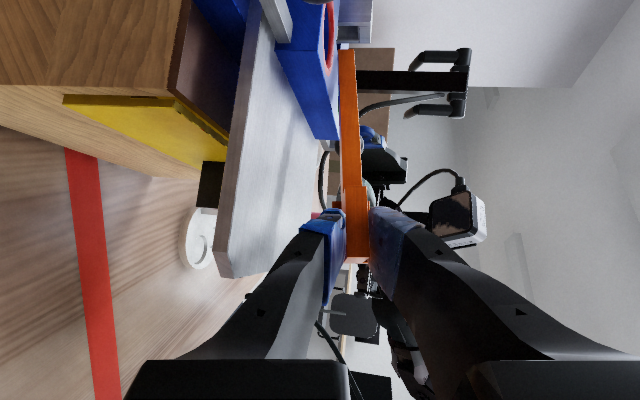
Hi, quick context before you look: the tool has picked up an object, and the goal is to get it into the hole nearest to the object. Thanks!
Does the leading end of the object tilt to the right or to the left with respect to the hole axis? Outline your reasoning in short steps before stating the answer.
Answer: Leading end at (345, 52)
50 mm back along its center line: (348, 142)
If it were straight, that would be at (336, 148)
The difference has a component of 11.6 px to the right
At about 2.15 px/mm, that's 11.6 / 2.15 = 5.4 mm
Its rear end leans asin(5.4 / 50) = 6° that way, so its leading end points to the left
=> Left
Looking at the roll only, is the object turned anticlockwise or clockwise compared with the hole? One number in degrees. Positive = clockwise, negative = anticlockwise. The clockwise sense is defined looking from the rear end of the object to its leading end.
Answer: 8
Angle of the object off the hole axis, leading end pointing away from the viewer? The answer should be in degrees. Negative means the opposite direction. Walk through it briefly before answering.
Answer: If it were straight, the object would be seen about 56° from end-on
It's seen about 47° from end-on
Its rear end leans 56 - 47 = 9° toward the viewer, so its leading end points away from the viewer
=> 9
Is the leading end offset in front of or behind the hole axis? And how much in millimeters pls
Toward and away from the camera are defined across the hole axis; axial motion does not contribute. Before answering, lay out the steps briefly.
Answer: Leading end at (345, 52), hole at (346, 33)
Gap along the axis ≈ 11.8 mm
Pushed straight in, it lands at (347, 31)
Its miss has a component of 2.3 px toward the viewer
Scale that way ≈ 1.35 px/mm
Offset = 2.3 / 1.35 = 1.7 mm
=> In front, 1.7 mm
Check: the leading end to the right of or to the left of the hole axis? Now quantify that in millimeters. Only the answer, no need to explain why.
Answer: Right, 0.3 mm
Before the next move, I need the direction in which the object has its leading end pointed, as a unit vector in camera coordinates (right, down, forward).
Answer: [0.00, -0.96, 0.29]
